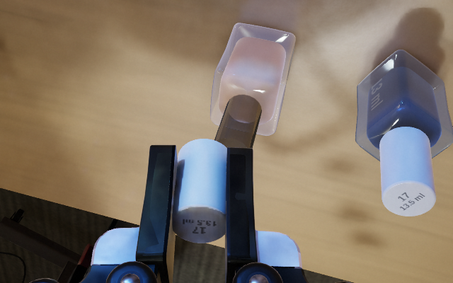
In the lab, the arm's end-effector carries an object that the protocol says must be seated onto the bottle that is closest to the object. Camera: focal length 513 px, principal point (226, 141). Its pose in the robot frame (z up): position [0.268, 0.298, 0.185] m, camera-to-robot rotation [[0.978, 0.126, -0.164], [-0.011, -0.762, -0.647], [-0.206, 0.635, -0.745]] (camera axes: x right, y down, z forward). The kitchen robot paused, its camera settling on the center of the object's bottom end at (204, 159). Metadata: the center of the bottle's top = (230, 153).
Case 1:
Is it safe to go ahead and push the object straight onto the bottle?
Not yet. Swing the object's rear end 10 degrees left and 3 degrees farther from the camera, pivoting on its leading end. Shift the object 7 mm right and 2 mm farther from the camera. Then slide it straight on.

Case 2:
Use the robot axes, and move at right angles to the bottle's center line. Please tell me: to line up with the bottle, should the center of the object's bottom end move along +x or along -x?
+x

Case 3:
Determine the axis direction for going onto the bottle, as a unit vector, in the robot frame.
[0.00, 0.00, -1.00]

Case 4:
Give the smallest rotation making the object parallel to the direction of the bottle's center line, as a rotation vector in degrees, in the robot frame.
[0, -11, 0]

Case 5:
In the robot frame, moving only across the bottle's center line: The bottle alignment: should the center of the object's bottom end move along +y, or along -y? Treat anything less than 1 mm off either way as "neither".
-y

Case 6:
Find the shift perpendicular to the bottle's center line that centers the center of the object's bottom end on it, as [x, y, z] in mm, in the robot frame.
[6.7, -3.5, 0.0]
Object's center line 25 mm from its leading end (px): (200, 218)
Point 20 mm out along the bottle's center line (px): (217, 196)
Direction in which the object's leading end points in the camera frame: [0.02, -0.65, 0.76]
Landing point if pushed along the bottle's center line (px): (210, 142)
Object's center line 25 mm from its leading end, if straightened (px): (183, 217)
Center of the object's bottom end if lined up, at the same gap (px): (225, 169)
